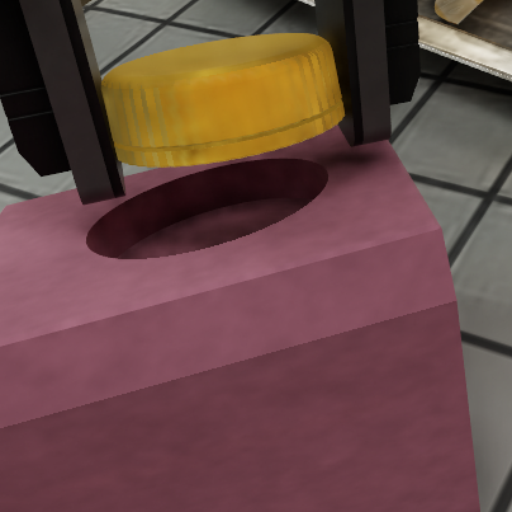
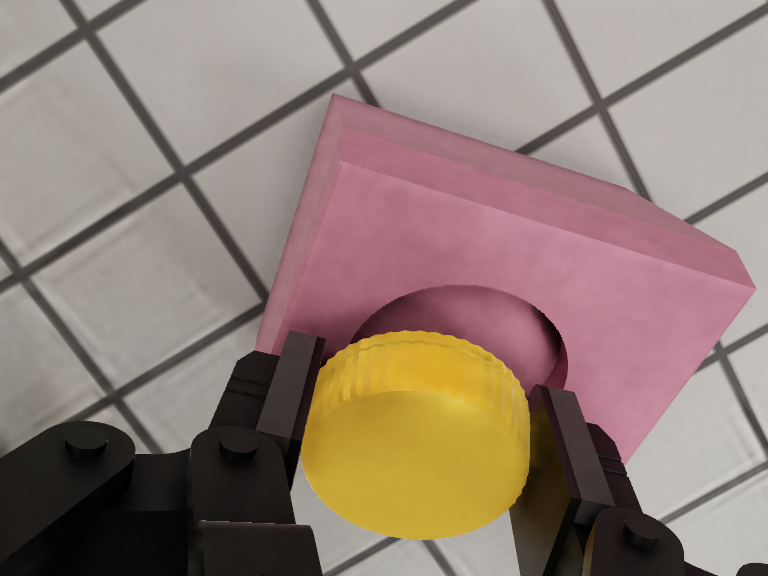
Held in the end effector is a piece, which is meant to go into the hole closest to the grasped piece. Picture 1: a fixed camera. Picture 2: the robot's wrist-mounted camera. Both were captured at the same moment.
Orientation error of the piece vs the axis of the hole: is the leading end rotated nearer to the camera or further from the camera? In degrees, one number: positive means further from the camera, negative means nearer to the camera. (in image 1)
-1
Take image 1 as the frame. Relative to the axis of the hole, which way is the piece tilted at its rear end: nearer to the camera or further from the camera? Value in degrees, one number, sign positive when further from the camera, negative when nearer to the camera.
1
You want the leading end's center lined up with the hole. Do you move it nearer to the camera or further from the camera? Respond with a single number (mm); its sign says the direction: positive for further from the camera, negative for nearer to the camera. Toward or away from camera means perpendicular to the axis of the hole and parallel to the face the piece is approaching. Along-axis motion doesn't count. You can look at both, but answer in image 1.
-1.6
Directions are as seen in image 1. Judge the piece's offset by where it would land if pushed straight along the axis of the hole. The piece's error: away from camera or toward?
Away from the camera.
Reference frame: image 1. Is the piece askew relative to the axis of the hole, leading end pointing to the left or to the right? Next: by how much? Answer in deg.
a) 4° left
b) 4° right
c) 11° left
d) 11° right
a
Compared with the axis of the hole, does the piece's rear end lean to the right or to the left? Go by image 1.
right
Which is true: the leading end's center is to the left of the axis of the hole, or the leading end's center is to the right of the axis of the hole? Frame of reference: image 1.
right
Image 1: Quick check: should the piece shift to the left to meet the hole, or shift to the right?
It should shift to the left.
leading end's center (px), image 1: (232, 132)
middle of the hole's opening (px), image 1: (209, 203)
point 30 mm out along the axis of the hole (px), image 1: (159, 36)
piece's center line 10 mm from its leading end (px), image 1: (220, 75)
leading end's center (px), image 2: (417, 414)
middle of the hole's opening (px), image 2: (455, 374)
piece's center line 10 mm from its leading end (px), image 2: (414, 455)
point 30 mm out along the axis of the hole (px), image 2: (464, 499)
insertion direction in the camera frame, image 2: [0.01, -0.60, 0.80]
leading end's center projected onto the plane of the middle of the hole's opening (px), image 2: (416, 373)
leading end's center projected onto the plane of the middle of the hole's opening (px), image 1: (249, 189)
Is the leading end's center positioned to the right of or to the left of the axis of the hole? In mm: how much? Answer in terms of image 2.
7.3 mm left
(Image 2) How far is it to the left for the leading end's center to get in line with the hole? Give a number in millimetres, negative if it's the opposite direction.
-7.3
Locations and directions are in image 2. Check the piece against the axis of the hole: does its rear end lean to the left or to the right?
left
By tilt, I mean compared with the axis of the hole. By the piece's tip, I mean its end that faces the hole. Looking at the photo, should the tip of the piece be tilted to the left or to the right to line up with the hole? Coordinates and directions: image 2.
To the left.
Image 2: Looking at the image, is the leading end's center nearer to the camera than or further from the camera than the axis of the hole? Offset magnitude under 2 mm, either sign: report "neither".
neither
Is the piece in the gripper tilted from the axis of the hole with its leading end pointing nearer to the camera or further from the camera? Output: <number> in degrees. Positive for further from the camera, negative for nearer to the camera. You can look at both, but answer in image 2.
0
